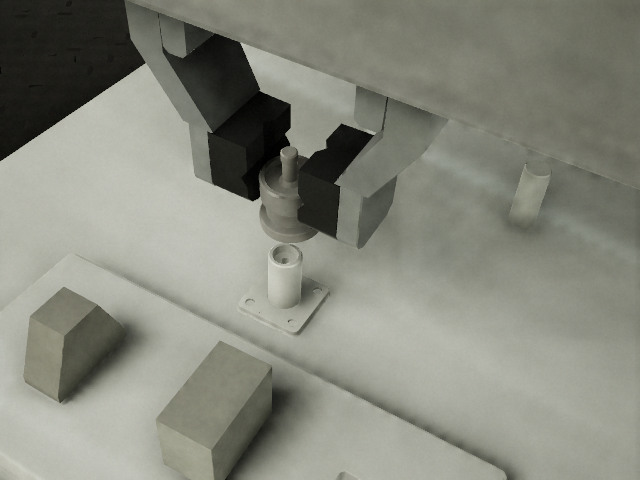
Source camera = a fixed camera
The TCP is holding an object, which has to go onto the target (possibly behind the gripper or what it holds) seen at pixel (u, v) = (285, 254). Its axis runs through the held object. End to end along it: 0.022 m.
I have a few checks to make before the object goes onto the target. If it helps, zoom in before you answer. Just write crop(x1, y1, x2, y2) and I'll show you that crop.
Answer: crop(180, 80, 400, 300)
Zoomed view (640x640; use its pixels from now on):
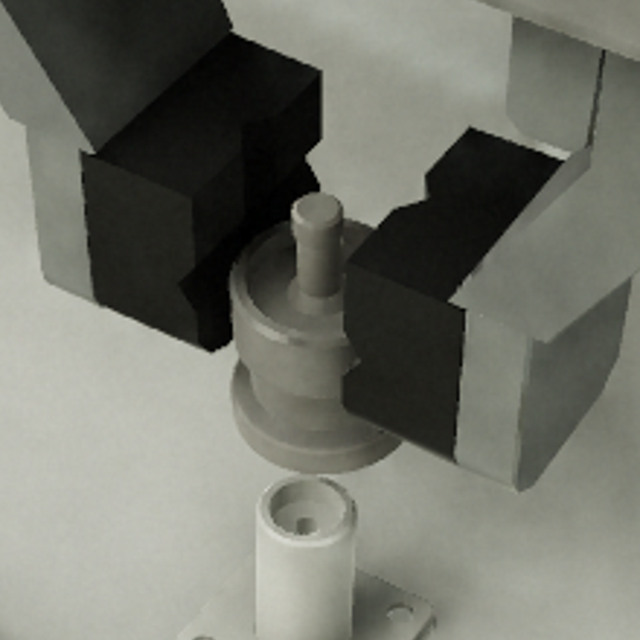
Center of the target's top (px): (306, 507)
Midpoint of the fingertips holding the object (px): (329, 349)
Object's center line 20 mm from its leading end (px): (318, 227)
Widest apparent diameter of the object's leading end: 186 px
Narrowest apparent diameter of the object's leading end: 141 px
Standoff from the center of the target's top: 10 mm
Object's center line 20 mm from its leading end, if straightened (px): (332, 206)
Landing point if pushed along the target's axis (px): (322, 491)
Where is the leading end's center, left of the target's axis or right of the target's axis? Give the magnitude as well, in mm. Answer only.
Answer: Right, 1 mm
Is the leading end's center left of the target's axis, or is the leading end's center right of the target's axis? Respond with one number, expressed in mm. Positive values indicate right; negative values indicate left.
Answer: +1
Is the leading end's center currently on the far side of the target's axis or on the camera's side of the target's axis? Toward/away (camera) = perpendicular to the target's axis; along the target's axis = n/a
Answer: Far side
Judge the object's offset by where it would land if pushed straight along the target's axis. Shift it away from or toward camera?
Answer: Toward
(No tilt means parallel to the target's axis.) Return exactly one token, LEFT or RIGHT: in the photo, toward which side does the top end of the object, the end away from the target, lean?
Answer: LEFT
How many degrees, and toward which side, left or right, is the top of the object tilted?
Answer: 3 degrees, left
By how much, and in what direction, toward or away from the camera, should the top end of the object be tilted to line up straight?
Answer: 7° away from the camera
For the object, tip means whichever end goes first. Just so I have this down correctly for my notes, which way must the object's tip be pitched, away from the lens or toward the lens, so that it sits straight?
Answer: Toward
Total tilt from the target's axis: 7°
